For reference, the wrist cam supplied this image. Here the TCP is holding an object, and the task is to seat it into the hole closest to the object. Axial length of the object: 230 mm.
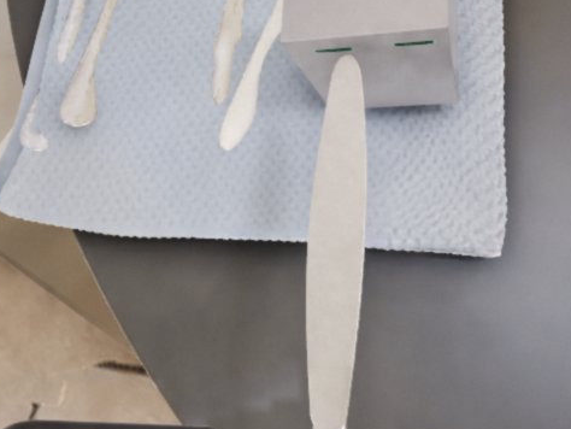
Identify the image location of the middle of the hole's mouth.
(333, 50)
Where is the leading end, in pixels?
(347, 55)
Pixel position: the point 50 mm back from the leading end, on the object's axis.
(340, 202)
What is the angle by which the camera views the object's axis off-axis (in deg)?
62°
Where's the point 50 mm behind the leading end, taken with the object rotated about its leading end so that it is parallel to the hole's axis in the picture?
(340, 203)
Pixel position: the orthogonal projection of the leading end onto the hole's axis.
(333, 62)
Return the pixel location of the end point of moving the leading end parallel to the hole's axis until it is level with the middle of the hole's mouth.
(347, 43)
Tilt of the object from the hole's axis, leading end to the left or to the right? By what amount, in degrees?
0°
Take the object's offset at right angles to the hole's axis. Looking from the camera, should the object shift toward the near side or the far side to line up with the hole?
Far side
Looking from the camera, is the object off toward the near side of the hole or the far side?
Near side
